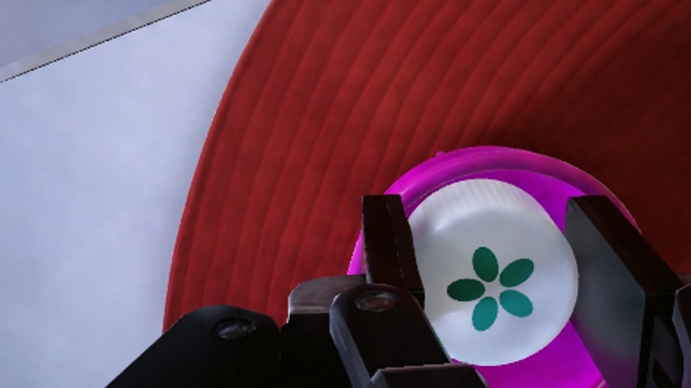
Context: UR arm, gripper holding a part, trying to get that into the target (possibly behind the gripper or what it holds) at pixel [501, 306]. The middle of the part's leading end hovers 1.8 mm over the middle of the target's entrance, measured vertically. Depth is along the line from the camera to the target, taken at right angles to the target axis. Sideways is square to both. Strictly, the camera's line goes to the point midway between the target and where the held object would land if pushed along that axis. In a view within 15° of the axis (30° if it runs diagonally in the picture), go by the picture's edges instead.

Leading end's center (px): (476, 254)
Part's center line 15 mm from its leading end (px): (492, 286)
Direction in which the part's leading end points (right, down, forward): [-0.02, -0.23, 0.97]
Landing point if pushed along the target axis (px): (474, 250)
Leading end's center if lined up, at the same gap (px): (503, 310)
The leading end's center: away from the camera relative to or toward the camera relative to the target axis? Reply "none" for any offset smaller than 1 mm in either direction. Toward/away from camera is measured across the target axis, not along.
Toward
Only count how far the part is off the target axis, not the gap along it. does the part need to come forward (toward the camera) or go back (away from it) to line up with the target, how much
back, 12.5 mm
